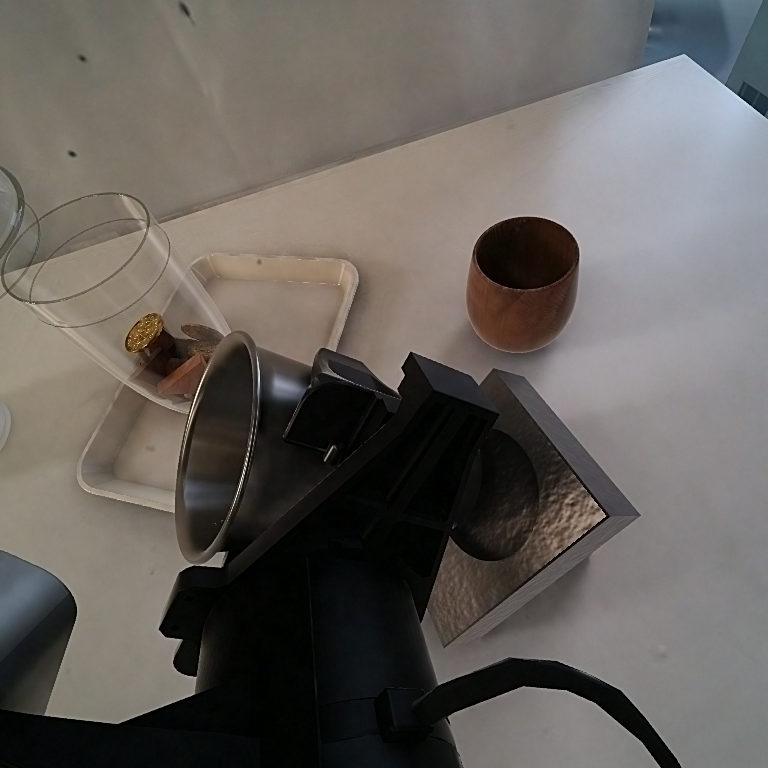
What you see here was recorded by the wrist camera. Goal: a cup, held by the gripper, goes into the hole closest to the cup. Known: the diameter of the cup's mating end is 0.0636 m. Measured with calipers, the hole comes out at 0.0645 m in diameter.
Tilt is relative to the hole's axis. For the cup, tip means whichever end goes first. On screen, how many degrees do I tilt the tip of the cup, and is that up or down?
3°, up
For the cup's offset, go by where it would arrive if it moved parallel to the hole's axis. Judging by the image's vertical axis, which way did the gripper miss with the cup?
Up
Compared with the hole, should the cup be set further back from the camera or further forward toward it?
Further forward
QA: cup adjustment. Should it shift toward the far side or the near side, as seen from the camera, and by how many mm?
Near side, 26.8 mm
